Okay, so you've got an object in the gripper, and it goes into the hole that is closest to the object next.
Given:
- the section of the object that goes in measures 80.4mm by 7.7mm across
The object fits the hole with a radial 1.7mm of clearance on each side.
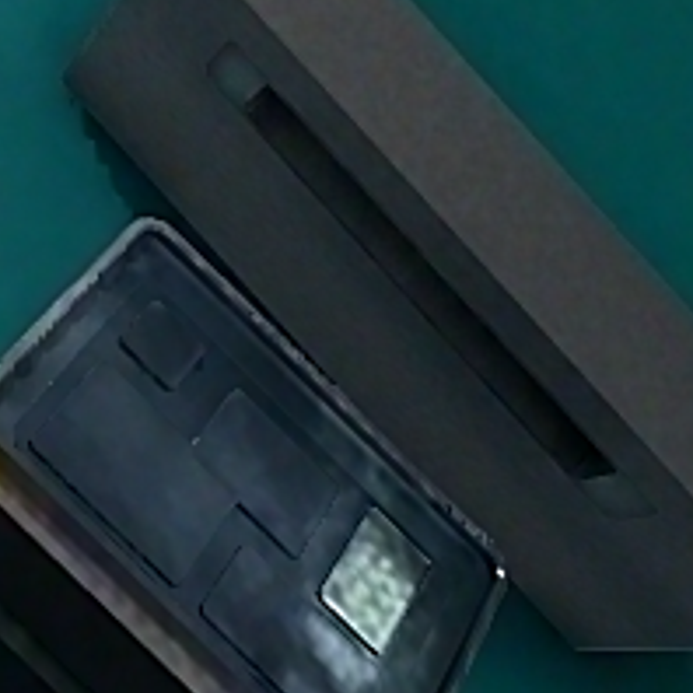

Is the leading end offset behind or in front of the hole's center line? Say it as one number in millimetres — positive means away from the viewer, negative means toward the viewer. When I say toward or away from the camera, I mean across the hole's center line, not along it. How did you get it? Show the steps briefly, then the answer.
Leading end at (322, 395), hole at (425, 286)
Gap along the axis ≈ 26.8 mm
Pushed straight in, it lands at (425, 288)
Its miss has a component of 1.0 px away from the viewer
Scale that way ≈ 3.23 px/mm
Offset = 1.0 / 3.23 = 0.3 mm
Final answer: +0.3

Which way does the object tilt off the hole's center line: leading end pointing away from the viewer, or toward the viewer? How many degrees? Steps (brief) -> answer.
If it were straight, the object would be seen about 65° from end-on
It's seen about 46° from end-on
Its rear end leans 65 - 46 = 19° toward the viewer, so its leading end points away from the viewer
Final answer: 19° away

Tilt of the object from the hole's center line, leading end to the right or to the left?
Left

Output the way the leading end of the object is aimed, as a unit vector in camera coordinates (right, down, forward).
[0.53, -0.55, 0.64]

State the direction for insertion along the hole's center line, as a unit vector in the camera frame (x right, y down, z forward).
[0.70, -0.63, 0.35]

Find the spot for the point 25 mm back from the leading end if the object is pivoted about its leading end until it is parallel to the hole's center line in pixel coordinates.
(217, 503)
